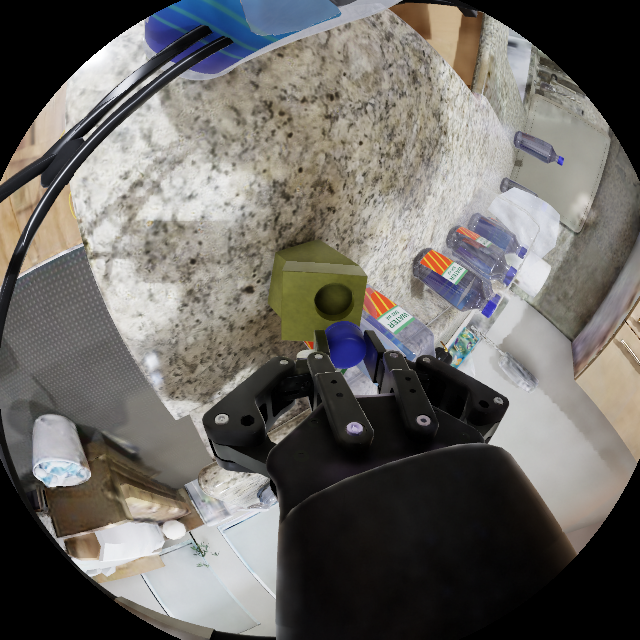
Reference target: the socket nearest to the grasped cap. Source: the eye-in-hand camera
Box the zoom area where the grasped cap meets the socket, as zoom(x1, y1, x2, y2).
zoom(270, 250, 400, 380)
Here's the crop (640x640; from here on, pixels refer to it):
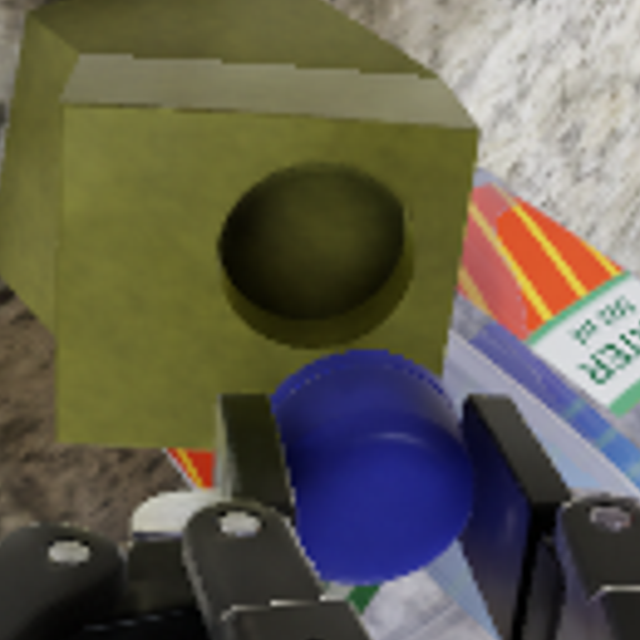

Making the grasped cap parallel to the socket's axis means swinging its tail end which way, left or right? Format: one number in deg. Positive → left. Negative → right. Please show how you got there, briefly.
Leading end at (355, 437)
10 mm back along its center line: (365, 477)
If it were straight, that would be at (363, 473)
The difference has a component of 0.5 px right
At about 7.02 px/mm, that's 0.5 / 7.02 = 0.1 mm
Its tail end leans asin(0.1 / 10) = 1° that way, so its leading end points left
=> 1

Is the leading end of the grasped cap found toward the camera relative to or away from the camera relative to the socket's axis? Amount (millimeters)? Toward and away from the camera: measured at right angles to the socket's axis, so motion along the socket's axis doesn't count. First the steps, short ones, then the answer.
Leading end at (355, 437), socket at (316, 258)
Gap along the axis ≈ 26.1 mm
Pushed straight in, it lands at (338, 356)
Its miss has a component of 99.8 px away from the camera
Scale that way ≈ 5.45 px/mm
Offset = 99.8 / 5.45 = 18.3 mm
=> Away, 18.3 mm
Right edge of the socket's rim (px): (415, 236)
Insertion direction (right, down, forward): [-0.03, -0.45, 0.89]
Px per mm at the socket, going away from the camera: 5.7
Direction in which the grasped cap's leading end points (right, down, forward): [-0.06, -0.52, 0.85]
